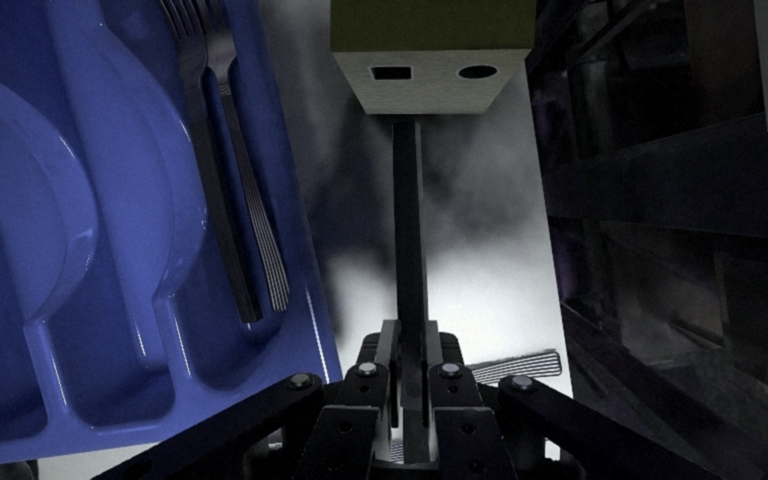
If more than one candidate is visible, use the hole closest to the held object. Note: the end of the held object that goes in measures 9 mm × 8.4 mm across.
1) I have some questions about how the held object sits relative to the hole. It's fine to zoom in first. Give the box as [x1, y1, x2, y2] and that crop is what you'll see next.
[320, 30, 510, 220]
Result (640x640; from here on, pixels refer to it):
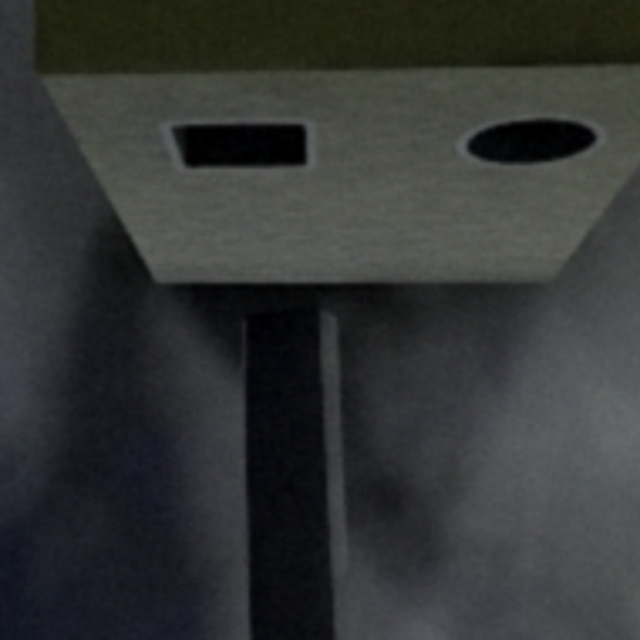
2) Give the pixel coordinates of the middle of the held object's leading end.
[290, 315]
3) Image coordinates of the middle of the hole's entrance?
[241, 146]
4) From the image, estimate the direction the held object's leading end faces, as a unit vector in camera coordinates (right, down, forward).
[-0.05, -0.99, -0.14]
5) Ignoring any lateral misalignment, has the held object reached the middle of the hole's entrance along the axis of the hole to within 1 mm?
No
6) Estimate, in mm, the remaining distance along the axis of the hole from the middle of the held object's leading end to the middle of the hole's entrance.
18 mm
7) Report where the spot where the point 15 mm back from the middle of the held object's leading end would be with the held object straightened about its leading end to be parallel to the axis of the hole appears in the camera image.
[287, 455]
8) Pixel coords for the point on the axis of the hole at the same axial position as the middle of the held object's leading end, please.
[238, 315]
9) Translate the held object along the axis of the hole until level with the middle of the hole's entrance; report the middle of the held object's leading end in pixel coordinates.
[294, 146]
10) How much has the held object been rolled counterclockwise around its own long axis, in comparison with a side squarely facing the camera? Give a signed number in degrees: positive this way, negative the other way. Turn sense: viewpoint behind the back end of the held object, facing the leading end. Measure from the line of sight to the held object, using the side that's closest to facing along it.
16
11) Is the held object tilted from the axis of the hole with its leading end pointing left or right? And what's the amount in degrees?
4° left
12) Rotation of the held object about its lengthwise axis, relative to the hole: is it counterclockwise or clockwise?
Counterclockwise
